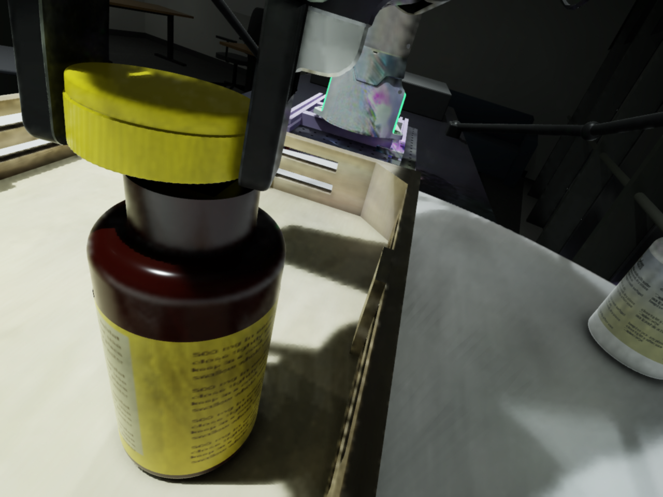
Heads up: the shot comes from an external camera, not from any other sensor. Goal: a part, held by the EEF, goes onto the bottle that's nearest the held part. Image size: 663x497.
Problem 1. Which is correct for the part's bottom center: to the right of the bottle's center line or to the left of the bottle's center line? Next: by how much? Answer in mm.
6.1 mm left

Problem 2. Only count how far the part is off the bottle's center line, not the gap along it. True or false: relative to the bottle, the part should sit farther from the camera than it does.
False

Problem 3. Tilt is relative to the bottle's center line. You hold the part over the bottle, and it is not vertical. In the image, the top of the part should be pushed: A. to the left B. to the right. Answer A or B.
A

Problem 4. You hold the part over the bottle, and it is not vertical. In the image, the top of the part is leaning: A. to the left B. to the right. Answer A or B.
B

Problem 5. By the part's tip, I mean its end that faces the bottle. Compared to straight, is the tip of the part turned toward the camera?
Yes
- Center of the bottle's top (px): x=196, y=168
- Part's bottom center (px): x=169, y=149
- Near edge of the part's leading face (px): x=166, y=183
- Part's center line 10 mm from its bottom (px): x=171, y=107
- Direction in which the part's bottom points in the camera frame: [-0.25, 0.84, 0.48]
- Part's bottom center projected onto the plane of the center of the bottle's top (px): x=169, y=162
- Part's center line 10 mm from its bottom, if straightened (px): x=168, y=107
